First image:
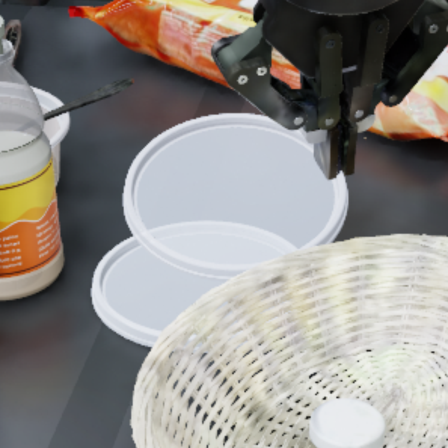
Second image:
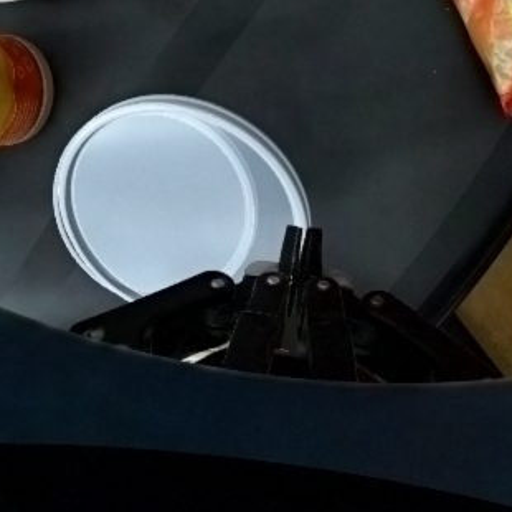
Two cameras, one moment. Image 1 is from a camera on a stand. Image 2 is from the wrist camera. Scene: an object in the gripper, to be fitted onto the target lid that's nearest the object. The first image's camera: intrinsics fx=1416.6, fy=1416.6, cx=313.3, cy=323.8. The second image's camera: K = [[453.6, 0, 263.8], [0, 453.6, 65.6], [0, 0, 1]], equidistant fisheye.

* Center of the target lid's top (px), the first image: (202, 275)
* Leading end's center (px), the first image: (236, 198)
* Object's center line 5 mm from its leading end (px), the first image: (235, 191)
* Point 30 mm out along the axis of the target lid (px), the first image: (200, 227)
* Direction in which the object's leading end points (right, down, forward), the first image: [-0.03, 0.64, 0.77]
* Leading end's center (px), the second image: (178, 220)
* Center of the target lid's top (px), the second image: (148, 210)
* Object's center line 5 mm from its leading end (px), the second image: (175, 225)
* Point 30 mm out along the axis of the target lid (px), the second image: (132, 227)
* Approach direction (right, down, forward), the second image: [0.01, 0.03, 1.00]
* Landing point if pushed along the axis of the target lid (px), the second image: (192, 199)
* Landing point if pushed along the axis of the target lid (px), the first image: (237, 257)

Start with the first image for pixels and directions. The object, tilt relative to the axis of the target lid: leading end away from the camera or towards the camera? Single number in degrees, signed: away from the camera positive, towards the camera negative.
16

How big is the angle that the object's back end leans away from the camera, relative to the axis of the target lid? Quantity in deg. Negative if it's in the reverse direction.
-16

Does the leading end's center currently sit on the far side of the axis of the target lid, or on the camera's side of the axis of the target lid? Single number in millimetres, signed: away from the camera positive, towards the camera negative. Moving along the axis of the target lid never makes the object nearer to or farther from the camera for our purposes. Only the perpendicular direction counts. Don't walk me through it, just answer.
17.4
